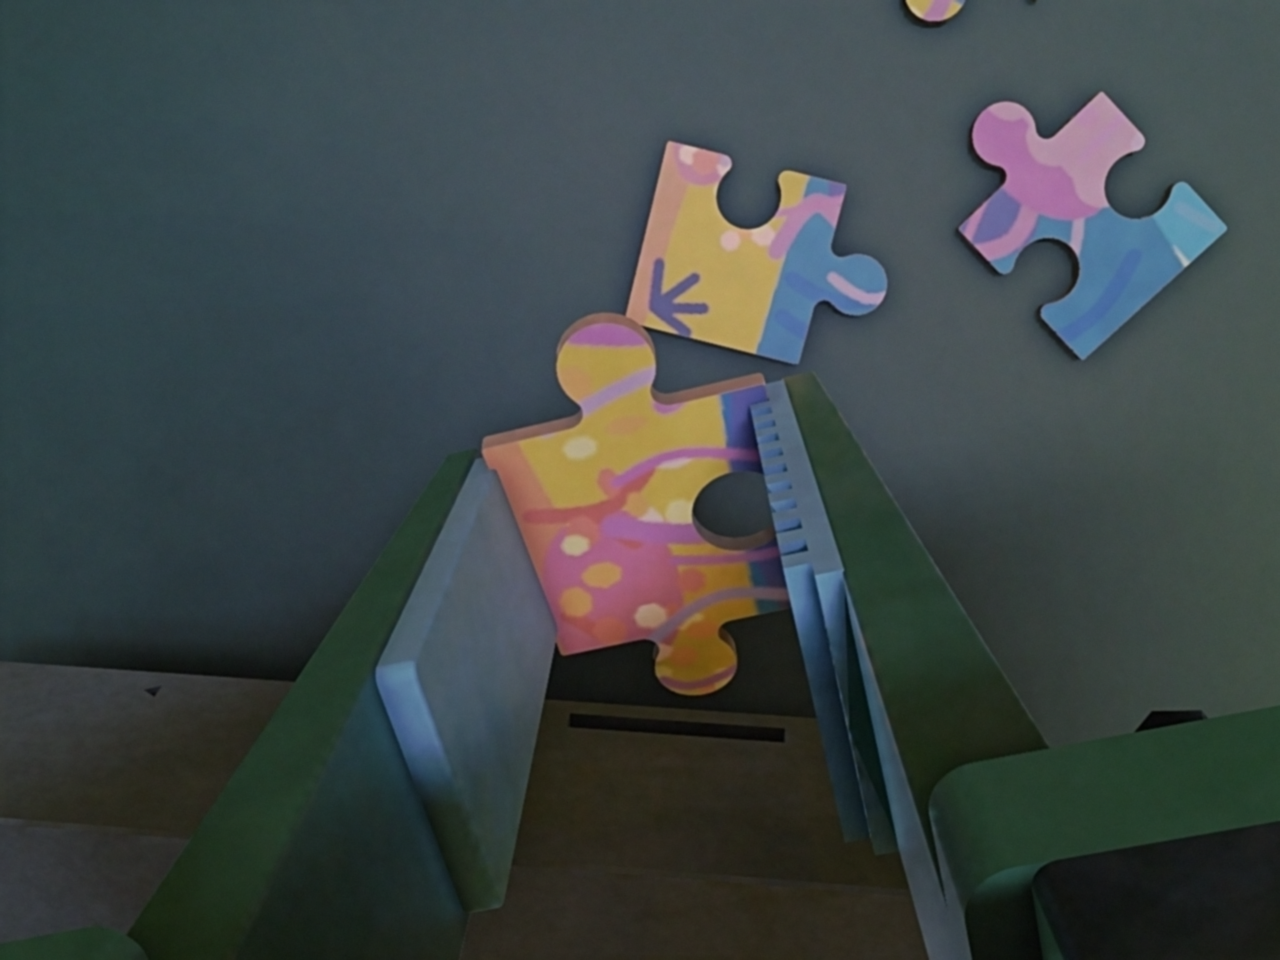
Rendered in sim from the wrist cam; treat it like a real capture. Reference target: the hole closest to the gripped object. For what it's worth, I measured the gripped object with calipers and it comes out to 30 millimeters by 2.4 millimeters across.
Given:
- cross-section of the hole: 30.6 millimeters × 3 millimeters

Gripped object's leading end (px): (703, 687)
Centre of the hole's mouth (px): (676, 727)
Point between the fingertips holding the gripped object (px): (652, 516)
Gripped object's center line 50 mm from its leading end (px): (596, 331)
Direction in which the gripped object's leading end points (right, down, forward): [0.24, 0.80, 0.55]
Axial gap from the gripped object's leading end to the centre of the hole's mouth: 18 mm
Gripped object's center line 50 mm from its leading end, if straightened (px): (726, 295)
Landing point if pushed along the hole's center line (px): (697, 799)
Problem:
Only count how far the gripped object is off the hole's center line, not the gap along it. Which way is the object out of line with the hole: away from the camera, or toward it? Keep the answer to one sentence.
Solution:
It is out of line toward the camera.
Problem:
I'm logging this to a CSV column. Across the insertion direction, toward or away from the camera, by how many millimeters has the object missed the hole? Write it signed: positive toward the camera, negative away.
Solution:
14
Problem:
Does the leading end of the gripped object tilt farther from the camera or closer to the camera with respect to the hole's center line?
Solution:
Farther
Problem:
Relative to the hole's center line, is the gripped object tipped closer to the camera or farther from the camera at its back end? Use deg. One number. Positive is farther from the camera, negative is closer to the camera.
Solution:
-8
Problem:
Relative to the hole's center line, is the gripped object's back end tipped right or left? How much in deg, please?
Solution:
Left, 15 degrees
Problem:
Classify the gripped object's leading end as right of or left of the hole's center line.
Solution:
Right
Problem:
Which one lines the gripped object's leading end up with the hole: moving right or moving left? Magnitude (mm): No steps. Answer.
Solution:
Left, 3 mm
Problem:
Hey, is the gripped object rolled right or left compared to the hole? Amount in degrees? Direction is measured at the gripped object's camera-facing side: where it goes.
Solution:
Right, 6 degrees
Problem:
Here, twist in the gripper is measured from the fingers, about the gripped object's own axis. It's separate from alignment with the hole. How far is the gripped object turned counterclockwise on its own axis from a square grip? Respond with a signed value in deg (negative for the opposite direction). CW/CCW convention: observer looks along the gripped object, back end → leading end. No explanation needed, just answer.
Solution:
0
